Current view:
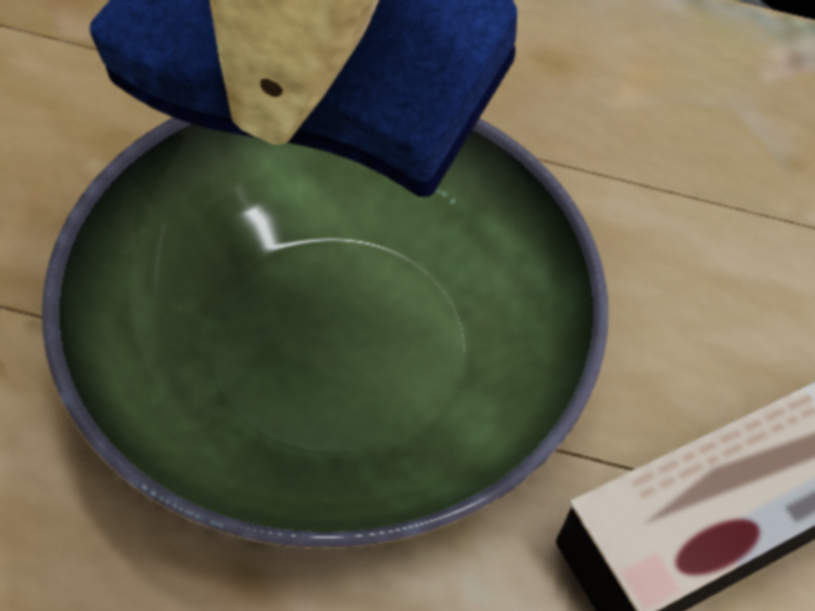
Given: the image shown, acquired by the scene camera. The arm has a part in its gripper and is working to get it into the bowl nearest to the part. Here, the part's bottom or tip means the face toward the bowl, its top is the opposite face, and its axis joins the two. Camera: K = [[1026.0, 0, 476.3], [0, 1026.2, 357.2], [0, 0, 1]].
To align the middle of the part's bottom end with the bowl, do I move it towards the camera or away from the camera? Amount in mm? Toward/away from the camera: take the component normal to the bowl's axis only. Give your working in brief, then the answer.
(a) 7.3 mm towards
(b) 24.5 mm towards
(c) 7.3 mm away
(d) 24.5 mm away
Bottom at [314, 66], bowl at [334, 279]
Gap along the axis ≈ 82.5 mm
Pushed straight in, it lands at [320, 227]
Its miss has a component of 51.6 px away from the camera
Scale that way ≈ 2.11 px/mm
Offset = 51.6 / 2.11 = 24.5 mm
=> b
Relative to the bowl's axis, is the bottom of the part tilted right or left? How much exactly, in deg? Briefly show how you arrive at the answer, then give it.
Bottom at [314, 66]
10 mm back along its center line: [309, 43]
If it were straight, that would be at [313, 42]
The difference has a component of 3.4 px left
At about 3.26 px/mm, that's 3.4 / 3.26 = 1.0 mm
Its top leans asin(1.0 / 10) = 6° that way, so its bottom points right
=> 6° right
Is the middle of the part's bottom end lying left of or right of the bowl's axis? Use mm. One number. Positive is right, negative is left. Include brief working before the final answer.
Bottom at [314, 66], bowl at [334, 279]
Gap along the axis ≈ 82.5 mm
Pushed straight in, it lands at [320, 227]
Its miss has a component of 12.3 px left
Scale that way ≈ 2.65 px/mm
Offset = 12.3 / 2.65 = 4.6 mm
=> -4.6
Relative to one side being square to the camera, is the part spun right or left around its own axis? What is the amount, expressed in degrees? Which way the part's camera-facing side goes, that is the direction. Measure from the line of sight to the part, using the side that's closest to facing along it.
33° left
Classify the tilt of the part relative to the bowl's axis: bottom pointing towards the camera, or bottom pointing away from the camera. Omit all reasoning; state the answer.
away
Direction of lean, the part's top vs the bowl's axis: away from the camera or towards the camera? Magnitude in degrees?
3° towards
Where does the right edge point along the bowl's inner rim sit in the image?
[596, 273]
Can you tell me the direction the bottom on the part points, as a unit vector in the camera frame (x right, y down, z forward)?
[-0.01, 0.47, 0.88]
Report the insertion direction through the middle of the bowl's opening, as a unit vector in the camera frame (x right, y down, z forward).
[-0.10, 0.51, 0.85]
